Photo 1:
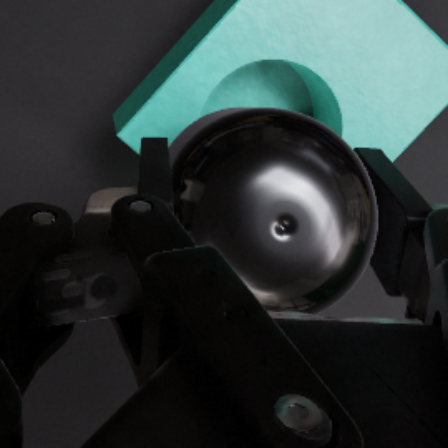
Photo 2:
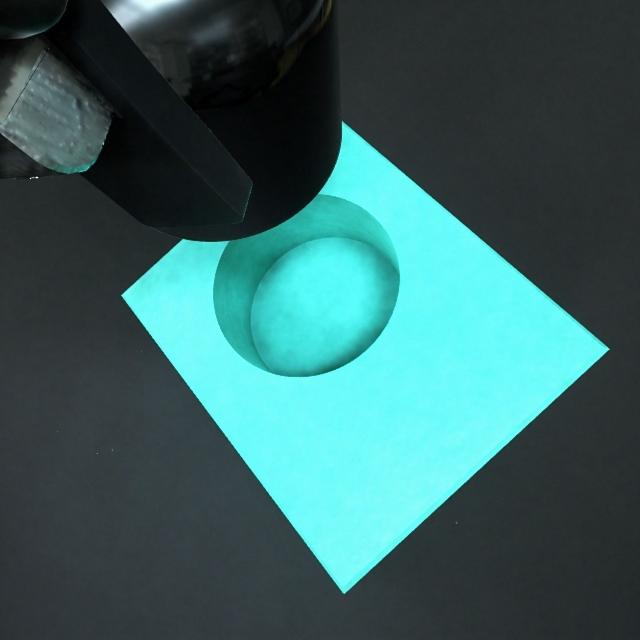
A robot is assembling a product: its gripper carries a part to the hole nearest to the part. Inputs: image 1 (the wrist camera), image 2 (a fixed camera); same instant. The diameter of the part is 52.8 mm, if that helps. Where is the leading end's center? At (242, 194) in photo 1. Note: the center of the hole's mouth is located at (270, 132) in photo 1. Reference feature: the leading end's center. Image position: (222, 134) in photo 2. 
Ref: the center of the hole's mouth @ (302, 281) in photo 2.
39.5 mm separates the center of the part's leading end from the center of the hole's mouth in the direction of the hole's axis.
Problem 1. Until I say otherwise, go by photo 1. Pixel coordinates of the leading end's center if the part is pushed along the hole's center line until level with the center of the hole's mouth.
(216, 161)
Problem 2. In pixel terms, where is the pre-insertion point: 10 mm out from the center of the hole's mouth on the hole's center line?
(278, 138)
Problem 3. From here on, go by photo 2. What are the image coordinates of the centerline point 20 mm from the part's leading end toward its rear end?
(197, 62)
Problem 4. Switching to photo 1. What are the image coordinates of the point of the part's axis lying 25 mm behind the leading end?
(258, 207)
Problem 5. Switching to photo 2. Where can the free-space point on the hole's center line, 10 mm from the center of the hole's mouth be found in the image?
(292, 268)
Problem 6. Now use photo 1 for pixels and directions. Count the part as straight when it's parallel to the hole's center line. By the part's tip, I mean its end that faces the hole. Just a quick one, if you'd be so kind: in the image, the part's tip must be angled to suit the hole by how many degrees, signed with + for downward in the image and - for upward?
-10.2°
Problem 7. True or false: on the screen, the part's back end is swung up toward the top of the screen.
True
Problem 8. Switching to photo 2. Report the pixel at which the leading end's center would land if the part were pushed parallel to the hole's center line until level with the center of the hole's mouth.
(277, 215)
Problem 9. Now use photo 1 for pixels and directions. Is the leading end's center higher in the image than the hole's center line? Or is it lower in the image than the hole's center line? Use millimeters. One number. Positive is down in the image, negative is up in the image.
+10
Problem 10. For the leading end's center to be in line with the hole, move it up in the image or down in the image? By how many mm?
10 mm up
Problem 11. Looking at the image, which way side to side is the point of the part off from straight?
Right
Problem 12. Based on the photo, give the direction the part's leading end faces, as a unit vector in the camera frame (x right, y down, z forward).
[0.03, 0.03, 1.00]
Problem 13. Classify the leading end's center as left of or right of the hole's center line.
Left
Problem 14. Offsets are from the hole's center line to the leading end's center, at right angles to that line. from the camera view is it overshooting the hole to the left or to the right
to the left
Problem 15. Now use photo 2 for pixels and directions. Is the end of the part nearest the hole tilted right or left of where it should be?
left
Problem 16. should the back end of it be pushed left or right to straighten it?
left
